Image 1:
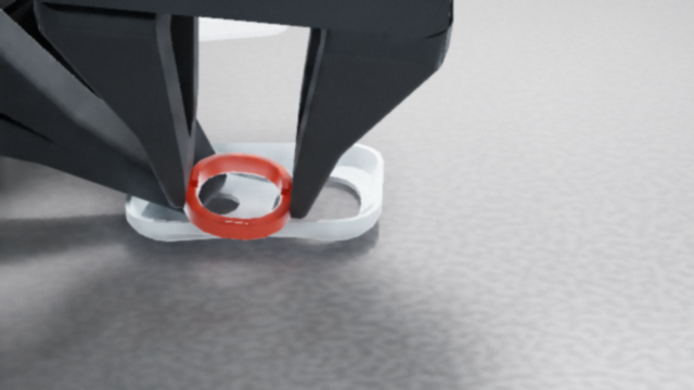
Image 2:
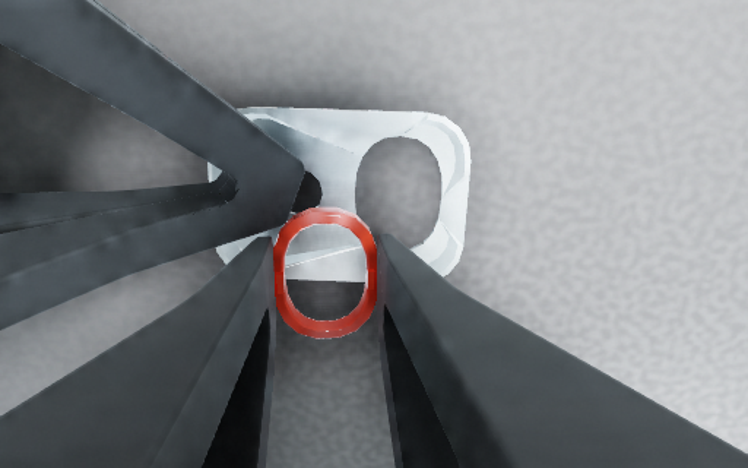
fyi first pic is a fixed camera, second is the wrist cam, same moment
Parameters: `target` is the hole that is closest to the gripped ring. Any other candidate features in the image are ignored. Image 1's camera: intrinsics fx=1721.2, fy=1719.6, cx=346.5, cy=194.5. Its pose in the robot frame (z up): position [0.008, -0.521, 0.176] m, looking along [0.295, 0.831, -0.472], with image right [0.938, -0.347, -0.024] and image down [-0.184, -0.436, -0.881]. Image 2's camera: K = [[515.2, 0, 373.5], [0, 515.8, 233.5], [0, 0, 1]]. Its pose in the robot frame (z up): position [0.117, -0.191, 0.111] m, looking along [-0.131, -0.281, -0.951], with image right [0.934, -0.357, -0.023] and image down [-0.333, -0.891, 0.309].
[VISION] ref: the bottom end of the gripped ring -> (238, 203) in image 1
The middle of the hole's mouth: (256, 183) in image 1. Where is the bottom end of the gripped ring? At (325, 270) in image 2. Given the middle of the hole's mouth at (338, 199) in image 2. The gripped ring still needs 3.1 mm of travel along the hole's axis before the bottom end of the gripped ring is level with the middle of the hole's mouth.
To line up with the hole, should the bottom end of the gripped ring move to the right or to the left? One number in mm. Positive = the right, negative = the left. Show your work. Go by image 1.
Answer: Leading end at (238, 203), hole at (256, 183)
Gap along the axis ≈ 3.1 mm
Pushed straight in, it lands at (239, 216)
Its miss has a component of 18.8 px to the left
Scale that way ≈ 4.84 px/mm
Offset = 18.8 / 4.84 = 3.9 mm
=> 3.9
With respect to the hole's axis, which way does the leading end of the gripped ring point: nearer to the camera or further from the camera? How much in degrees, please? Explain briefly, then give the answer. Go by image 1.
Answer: Leading end at (238, 203)
10 mm back along its center line: (242, 160)
If it were straight, that would be at (236, 159)
The difference has a component of 1.3 px nearer to the camera
At about 2.26 px/mm, that's 1.3 / 2.26 = 0.6 mm
Its tail end leans asin(0.6 / 10) = 3° that way, so its leading end points further from the camera
=> further, 3 degrees
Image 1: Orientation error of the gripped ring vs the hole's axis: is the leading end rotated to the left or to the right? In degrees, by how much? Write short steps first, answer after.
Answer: Leading end at (238, 203)
10 mm back along its center line: (242, 160)
If it were straight, that would be at (236, 159)
The difference has a component of 5.8 px to the right
At about 5.02 px/mm, that's 5.8 / 5.02 = 1.2 mm
Its tail end leans asin(1.2 / 10) = 7° that way, so its leading end points to the left
=> left, 7 degrees
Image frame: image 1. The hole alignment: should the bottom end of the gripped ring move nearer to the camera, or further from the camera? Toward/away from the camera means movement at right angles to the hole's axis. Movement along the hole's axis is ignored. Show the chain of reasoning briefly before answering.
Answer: Image 1: leading end at (238, 203), hole at (256, 183)
Image 2: leading end at (325, 270), hole at (338, 199)
Let g be the gap along the axis, d the offset away from image 1's camera, and s the offset to the right in image 1
s ≈ -3.9 mm
In image 1 it looks -3.9 mm out along the axis: 0.89 g + 0.46 d = -3.9
In image 2 it looks 14.9 mm out along the axis: 0.26 g - 0.87 d - 0.42 s = 14.9
Solving: g = 3.0 mm, d = -14.3 mm
=> further
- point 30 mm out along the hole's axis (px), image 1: (249, 52)
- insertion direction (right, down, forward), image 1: [0.02, 0.88, 0.47]
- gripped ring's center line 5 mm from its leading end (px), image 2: (326, 281)
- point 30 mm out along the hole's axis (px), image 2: (320, 248)
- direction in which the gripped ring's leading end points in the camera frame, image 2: [-0.10, -0.35, 0.93]
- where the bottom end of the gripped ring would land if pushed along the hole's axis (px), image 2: (327, 265)
